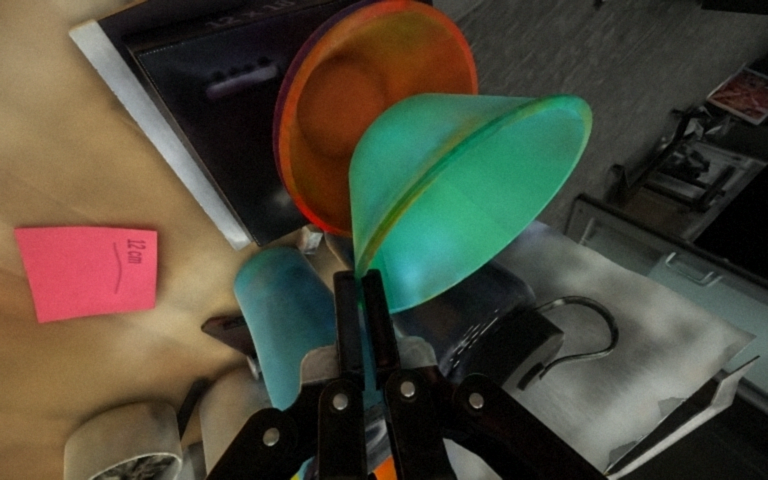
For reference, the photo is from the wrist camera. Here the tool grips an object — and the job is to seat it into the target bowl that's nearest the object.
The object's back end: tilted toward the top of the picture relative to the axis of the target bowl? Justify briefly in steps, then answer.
Leading end at [402, 151]
50 mm back along its center line: [465, 219]
If it were straight, that would be at [473, 196]
The difference has a component of 24.1 px toward the bottom of the picture
At about 2.4 px/mm, that's 24.1 / 2.4 = 10.0 mm
Its back end leans asin(10.0 / 50) = 12° that way, so its leading end points toward the top of the picture
=> no
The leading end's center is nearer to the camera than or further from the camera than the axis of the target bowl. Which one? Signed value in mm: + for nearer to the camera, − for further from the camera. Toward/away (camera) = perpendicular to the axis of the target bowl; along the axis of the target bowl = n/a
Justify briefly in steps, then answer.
Leading end at [402, 151], target bowl at [393, 140]
Gap along the axis ≈ 10.1 mm
Pushed straight in, it lands at [391, 144]
Its miss has a component of 0.1 px nearer to the camera
Scale that way ≈ 1.44 px/mm
Offset = 0.1 / 1.44 = 0.1 mm
=> 0.1
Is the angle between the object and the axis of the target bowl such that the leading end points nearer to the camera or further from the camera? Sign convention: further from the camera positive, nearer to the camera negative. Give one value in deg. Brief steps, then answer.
If it were straight, the object would be seen about 44° from end-on
It's seen about 54° from end-on
Its back end leans 54 - 44 = 10° further from the camera, so its leading end points nearer to the camera
=> -10
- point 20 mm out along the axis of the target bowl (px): [416, 154]
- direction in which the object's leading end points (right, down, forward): [-0.54, -0.71, 0.45]
